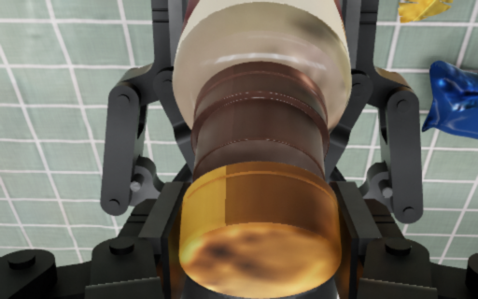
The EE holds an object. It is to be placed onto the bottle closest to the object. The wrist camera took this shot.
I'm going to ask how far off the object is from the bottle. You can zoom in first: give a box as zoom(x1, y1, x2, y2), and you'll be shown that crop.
zoom(110, 60, 330, 280)
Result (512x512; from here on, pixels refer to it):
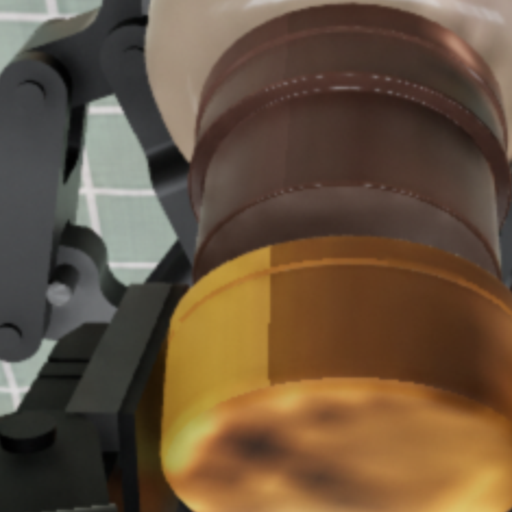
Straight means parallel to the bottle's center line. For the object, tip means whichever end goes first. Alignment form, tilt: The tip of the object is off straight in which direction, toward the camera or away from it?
The tip is off straight by 5° toward the camera.
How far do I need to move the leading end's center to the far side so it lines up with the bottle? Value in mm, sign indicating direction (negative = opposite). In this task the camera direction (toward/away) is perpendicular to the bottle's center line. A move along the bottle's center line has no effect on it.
-3.2
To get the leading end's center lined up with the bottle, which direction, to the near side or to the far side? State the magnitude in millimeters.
near side, 3.2 mm
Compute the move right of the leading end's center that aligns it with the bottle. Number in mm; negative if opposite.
-0.4
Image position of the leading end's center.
x=348, y=344
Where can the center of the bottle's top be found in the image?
x=345, y=293
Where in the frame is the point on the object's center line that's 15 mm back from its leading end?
x=349, y=466
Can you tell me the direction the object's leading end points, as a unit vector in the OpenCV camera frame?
[0.02, -0.77, 0.63]
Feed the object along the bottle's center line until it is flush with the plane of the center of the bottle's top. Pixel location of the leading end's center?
x=349, y=311
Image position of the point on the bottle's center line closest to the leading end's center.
x=345, y=326
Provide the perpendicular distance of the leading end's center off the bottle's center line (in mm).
3.2 mm
